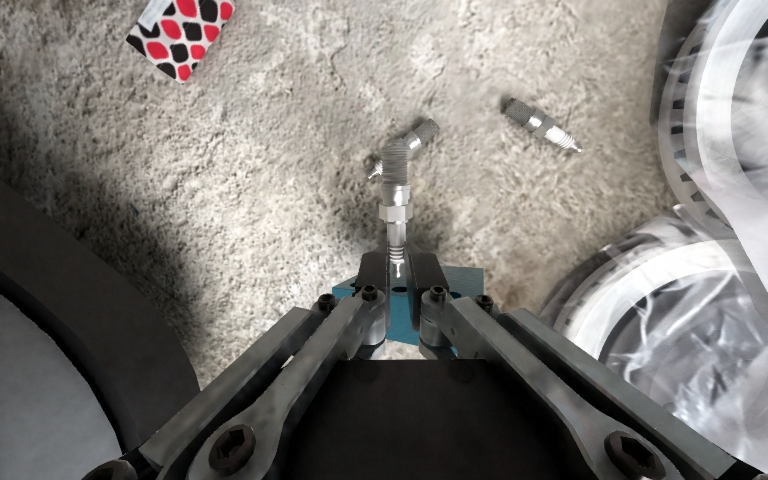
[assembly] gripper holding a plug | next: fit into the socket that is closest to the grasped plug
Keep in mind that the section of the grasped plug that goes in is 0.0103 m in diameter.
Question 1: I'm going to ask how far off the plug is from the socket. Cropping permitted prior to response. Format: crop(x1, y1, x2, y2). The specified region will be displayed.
crop(340, 210, 440, 310)
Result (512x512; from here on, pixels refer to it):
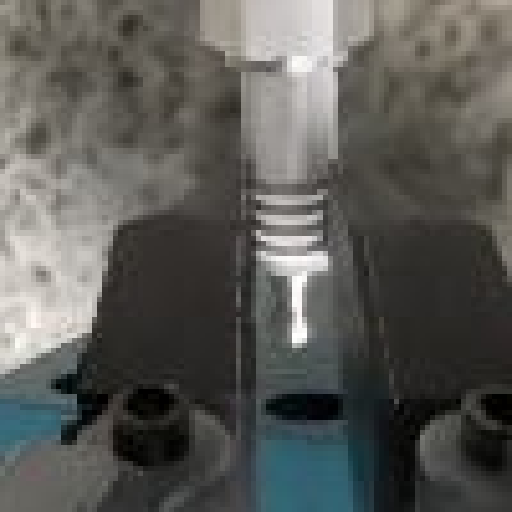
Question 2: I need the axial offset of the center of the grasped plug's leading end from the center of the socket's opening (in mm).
9.1
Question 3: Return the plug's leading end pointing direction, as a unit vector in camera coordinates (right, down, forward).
[0.04, 0.94, 0.33]
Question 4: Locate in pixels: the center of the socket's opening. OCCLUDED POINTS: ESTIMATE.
(309, 406)
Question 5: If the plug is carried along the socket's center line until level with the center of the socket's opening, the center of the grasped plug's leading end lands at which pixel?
(296, 406)
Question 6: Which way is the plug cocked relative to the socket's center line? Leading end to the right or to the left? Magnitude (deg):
0.2° left
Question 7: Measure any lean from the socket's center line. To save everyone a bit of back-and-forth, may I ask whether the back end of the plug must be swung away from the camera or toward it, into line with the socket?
Away
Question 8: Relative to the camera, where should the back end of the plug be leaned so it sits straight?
Away from the camera
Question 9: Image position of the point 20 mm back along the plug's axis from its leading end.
(290, 177)
